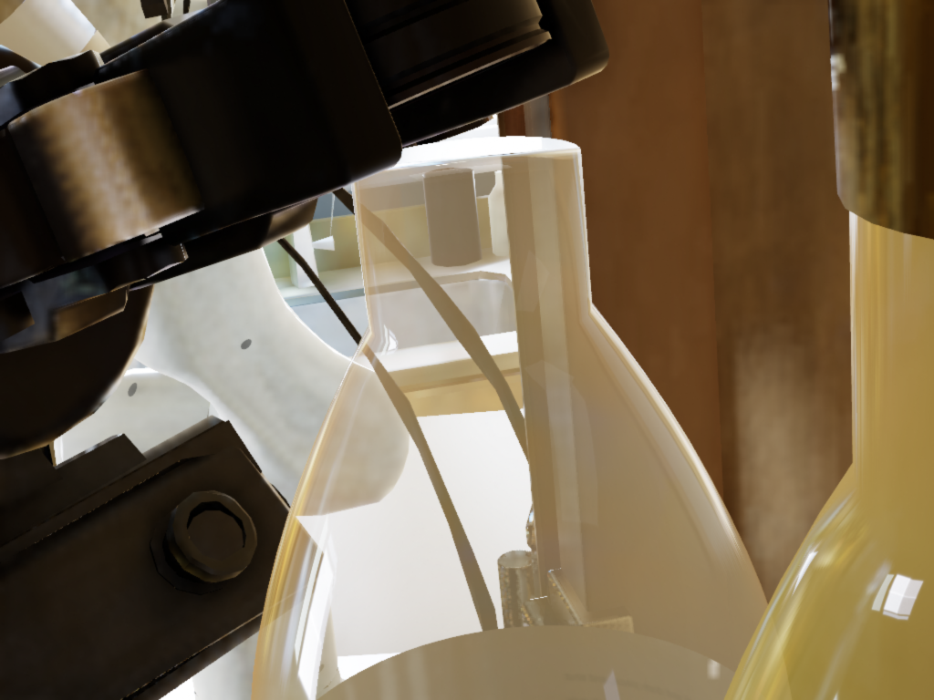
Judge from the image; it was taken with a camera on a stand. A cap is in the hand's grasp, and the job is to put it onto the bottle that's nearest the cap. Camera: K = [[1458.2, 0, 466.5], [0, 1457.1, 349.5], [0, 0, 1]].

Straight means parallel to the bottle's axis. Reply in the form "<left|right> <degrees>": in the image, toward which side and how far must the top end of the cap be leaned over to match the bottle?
right 17.4
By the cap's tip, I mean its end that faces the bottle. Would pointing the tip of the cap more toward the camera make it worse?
Yes
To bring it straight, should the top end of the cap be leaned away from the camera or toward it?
Lean it 9.4 degrees toward the camera.
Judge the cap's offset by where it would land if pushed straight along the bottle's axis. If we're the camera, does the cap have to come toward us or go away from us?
toward us
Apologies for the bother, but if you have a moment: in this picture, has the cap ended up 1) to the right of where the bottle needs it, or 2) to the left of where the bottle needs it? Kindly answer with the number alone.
2
